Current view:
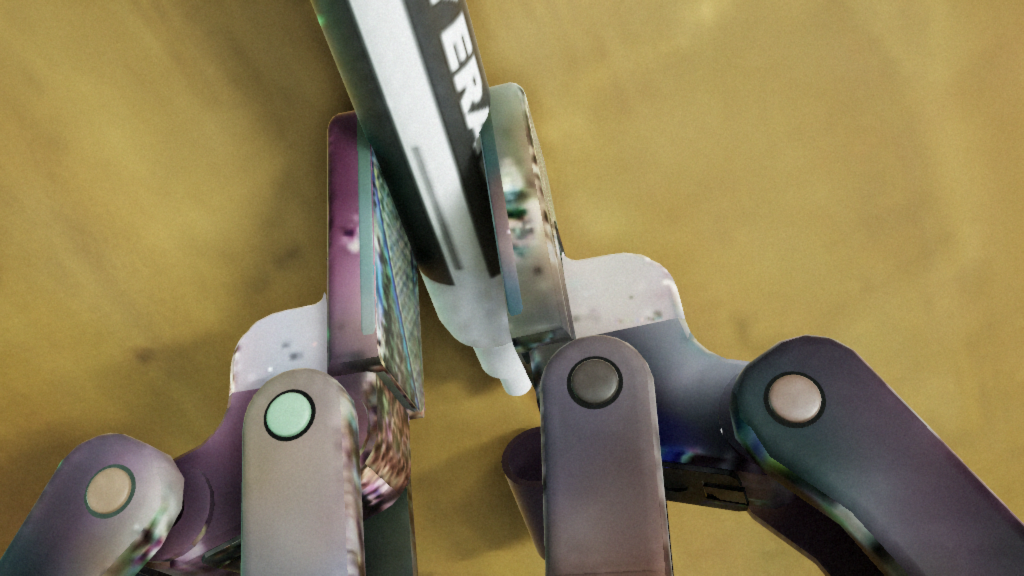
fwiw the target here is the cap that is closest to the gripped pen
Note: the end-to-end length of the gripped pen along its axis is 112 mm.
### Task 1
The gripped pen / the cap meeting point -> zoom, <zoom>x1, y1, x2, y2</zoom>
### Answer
<zoom>330, 170, 690, 530</zoom>
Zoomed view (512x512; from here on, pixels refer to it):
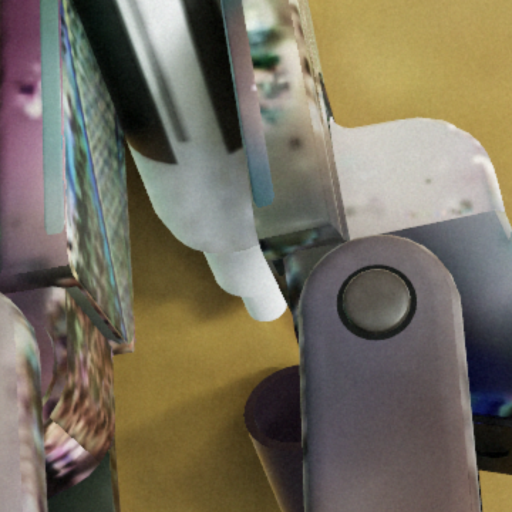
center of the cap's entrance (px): (297, 406)
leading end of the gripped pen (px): (267, 305)
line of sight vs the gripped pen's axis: 38.3 degrees
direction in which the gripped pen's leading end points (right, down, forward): [0.20, 0.67, 0.72]
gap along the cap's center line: 15.1 mm
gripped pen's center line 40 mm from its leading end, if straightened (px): (181, 40)
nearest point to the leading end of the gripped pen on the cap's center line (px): (271, 325)
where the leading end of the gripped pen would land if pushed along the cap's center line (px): (293, 385)
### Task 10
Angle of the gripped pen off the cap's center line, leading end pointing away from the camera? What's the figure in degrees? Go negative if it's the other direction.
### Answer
8.8
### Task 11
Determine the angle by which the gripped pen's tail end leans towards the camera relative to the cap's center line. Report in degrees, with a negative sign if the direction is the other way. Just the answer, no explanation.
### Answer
8.8
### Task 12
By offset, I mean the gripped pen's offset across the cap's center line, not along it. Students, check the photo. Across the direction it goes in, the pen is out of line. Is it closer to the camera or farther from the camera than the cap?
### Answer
Farther
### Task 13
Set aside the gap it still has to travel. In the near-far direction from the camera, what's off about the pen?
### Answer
It's too far from the camera.
